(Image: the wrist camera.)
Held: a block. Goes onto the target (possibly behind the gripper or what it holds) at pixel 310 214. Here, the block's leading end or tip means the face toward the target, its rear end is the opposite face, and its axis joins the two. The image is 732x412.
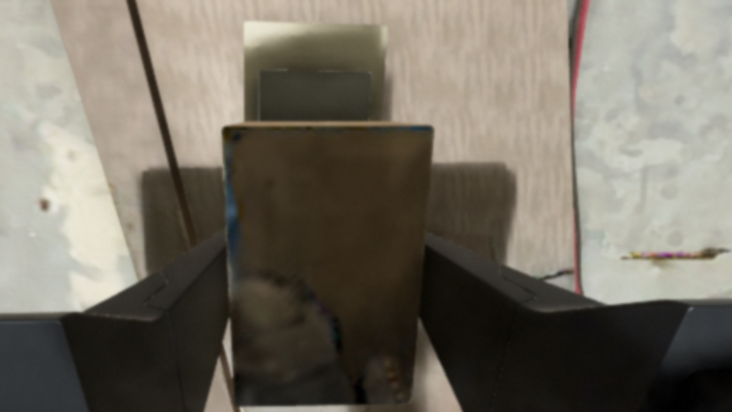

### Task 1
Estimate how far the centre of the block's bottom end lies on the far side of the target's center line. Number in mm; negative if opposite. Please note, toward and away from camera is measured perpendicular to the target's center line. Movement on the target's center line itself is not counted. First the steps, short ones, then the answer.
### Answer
Leading end at (315, 230), target at (310, 214)
Gap along the axis ≈ 11.3 mm
Pushed straight on, it lands at (313, 221)
Its miss has a component of 7.2 px further from the camera
Scale that way ≈ 2.4 px/mm
Offset = 7.2 / 2.4 = 3.0 mm
Final answer: 3.0
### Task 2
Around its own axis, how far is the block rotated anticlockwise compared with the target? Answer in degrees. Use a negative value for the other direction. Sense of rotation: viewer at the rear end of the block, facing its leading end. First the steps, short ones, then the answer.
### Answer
Across its leading end, its midline runs from (245, 231) to (384, 230)
Matched to the target, that would run from (245, 229) to (384, 231)
So it's rolled about 1° anticlockwise
Final answer: 1
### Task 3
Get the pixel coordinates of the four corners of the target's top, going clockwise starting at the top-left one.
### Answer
(257, 67), (373, 70), (356, 339), (257, 337)
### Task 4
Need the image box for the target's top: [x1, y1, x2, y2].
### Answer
[257, 67, 373, 339]
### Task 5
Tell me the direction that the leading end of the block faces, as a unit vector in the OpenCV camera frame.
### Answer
[-0.02, -0.21, 0.98]
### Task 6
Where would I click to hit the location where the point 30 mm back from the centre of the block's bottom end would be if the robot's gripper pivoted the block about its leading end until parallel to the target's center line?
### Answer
(322, 265)
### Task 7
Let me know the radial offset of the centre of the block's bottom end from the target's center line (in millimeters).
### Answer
3.0 mm
